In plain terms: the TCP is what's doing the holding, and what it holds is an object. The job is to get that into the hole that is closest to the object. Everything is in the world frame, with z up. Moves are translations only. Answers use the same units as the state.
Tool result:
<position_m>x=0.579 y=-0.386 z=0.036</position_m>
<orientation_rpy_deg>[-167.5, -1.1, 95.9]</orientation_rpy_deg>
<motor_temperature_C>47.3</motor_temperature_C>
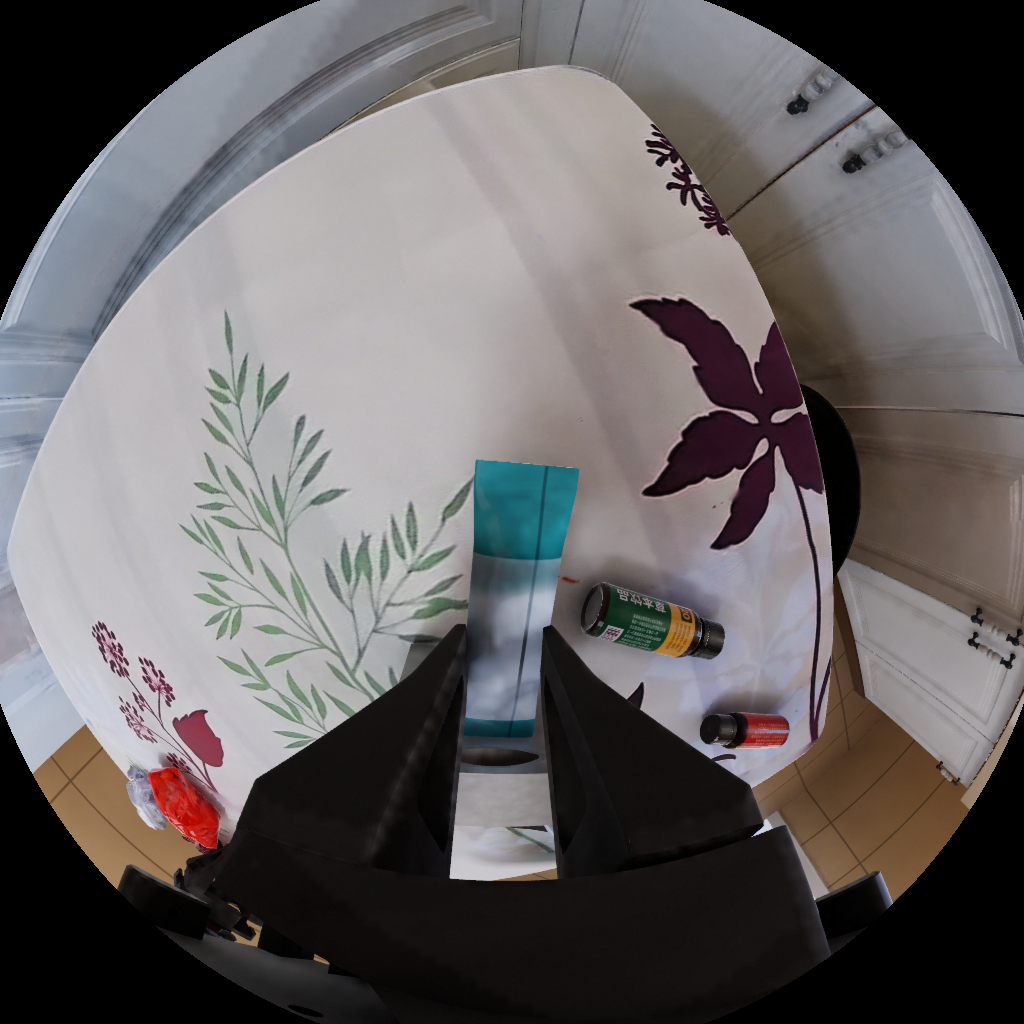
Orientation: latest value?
[-167.5, -1.1, 95.9]
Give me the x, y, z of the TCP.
x=0.579 y=-0.386 z=0.036
